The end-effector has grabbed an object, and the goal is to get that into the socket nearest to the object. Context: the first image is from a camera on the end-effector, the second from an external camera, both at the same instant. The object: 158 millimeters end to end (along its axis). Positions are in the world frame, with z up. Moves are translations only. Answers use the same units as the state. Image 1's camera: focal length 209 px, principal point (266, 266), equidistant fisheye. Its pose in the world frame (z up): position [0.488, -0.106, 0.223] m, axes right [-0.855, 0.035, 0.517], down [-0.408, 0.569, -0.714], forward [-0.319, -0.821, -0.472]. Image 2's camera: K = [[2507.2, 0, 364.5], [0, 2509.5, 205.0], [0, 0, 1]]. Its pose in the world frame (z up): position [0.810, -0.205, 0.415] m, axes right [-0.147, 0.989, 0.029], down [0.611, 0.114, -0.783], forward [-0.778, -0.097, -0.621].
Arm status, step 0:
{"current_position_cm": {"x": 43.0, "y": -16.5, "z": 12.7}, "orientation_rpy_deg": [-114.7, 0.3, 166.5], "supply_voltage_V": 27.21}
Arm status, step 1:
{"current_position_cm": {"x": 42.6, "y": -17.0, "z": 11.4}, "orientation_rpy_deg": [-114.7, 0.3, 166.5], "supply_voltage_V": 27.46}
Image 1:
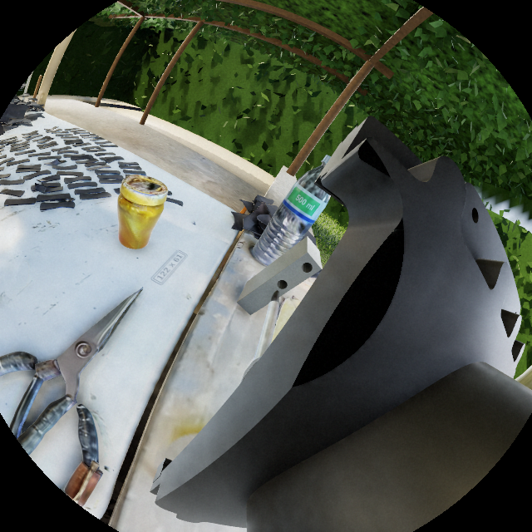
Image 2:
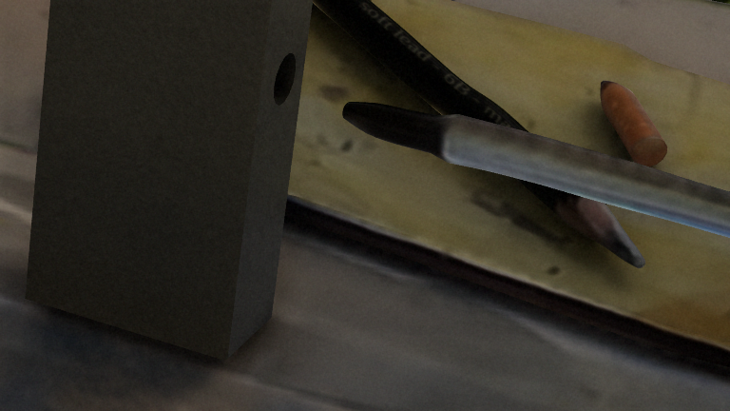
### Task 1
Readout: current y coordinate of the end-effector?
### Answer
-17.0 cm
